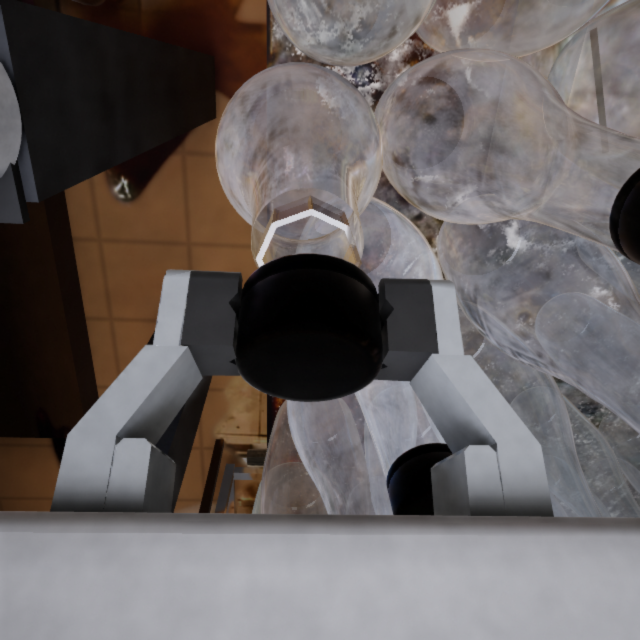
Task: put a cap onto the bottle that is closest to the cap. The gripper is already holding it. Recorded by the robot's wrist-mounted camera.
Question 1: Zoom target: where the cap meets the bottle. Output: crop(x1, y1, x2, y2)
crop(200, 130, 430, 360)
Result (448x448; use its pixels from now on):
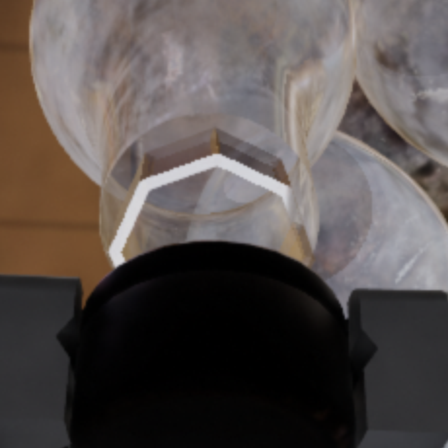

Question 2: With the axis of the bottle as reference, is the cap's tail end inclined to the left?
Yes

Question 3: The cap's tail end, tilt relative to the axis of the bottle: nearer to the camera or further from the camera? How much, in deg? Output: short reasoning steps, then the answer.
If it were straight, the cap would be seen about 24° from end-on
It's seen about 50° from end-on
Its tail end leans 50 - 24 = 26° further from the camera, so its leading end points nearer to the camera
Answer: Further, 26°

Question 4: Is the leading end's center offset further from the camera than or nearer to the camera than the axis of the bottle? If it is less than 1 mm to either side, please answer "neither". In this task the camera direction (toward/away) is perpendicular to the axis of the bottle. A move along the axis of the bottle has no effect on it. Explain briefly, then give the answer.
Leading end at (213, 334), bottle at (212, 255)
Gap along the axis ≈ 9.5 mm
Pushed straight on, it lands at (211, 302)
Its miss has a component of 46.8 px further from the camera
Scale that way ≈ 7.75 px/mm
Offset = 46.8 / 7.75 = 6.0 mm
Answer: Further

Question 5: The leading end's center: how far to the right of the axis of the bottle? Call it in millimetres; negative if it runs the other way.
-0.5

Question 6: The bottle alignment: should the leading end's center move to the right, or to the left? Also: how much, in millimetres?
Right, 0.5 mm
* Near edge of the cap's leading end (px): (203, 238)
